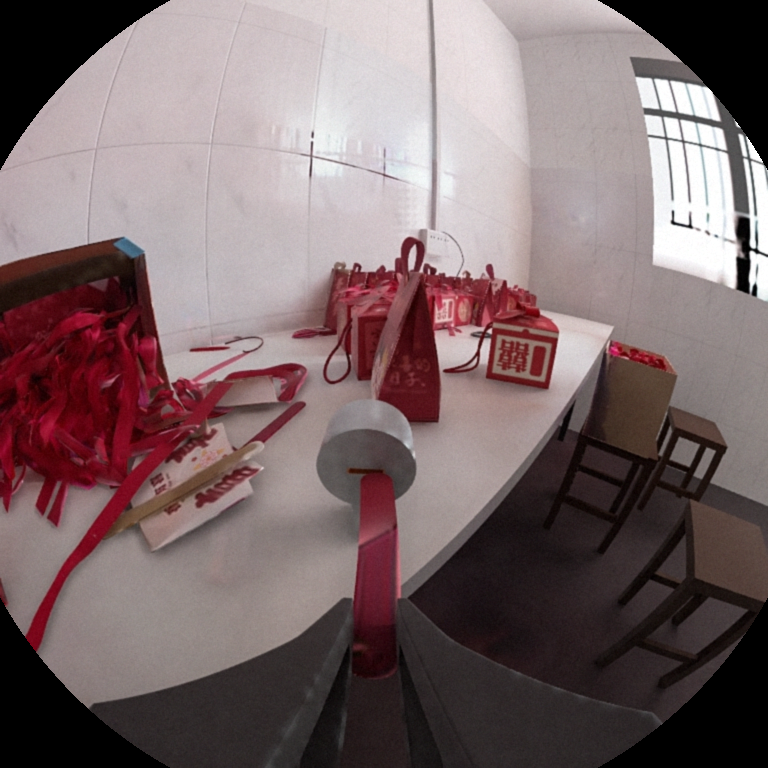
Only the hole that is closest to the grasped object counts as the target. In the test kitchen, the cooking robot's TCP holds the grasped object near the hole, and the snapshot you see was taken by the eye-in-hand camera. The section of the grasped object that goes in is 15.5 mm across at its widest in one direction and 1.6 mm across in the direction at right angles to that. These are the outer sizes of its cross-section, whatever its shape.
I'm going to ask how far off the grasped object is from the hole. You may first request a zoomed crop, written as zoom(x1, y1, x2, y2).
zoom(320, 440, 450, 570)
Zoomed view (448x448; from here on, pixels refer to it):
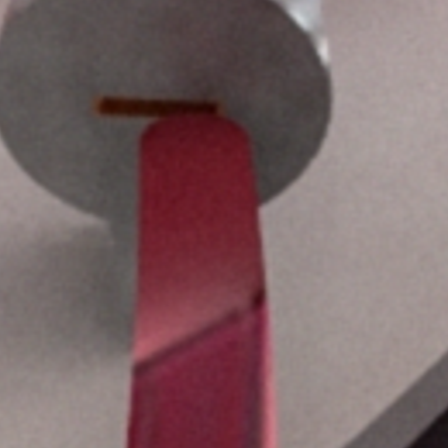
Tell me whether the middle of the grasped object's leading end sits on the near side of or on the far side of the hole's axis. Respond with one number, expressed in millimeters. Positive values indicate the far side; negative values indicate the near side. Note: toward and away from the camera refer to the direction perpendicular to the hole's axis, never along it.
-0.6
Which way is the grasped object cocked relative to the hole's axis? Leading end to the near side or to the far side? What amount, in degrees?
1 deg to the near side
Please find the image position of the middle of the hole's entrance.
(158,108)
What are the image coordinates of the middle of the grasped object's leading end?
(196,117)
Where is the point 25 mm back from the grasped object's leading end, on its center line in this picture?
(193,242)
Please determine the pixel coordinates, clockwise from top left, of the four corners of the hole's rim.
(98,97), (218,102), (217,119), (99,114)
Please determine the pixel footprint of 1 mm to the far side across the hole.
5.4
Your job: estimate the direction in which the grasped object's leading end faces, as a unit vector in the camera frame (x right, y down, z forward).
[0.00, -0.37, 0.93]
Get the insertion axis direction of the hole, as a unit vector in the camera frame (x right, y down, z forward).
[0.00, -0.37, 0.93]
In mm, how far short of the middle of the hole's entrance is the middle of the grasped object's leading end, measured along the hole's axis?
2.2 mm
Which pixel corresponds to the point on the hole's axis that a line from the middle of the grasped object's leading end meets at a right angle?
(157,118)
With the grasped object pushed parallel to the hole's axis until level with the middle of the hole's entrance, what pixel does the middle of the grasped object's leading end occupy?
(197,108)
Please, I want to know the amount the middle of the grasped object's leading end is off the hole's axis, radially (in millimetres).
5.6
